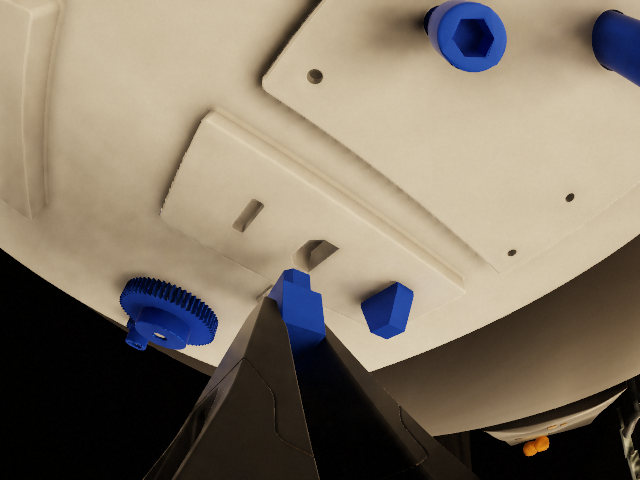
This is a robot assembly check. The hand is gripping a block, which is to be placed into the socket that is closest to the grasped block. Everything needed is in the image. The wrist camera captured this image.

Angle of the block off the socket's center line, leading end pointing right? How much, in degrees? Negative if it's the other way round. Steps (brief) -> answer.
Leading end at (286, 287)
10 mm back along its center line: (286, 310)
If it were straight, that would be at (281, 314)
The difference has a component of 4.2 px right
At about 3.27 px/mm, that's 4.2 / 3.27 = 1.3 mm
Its back end leans asin(1.3 / 10) = 7° that way, so its leading end points left
Answer: -7

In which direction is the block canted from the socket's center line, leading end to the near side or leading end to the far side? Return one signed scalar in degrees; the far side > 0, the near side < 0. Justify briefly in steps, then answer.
If it were straight, the block would be seen about 56° from end-on
It's seen about 42° from end-on
Its back end leans 56 - 42 = 14° to the near side, so its leading end points to the far side
Answer: +14
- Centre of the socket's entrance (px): (311, 255)
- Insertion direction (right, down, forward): [0.09, -0.72, 0.69]
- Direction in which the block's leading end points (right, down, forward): [-0.07, -0.55, 0.83]
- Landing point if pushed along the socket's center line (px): (293, 253)
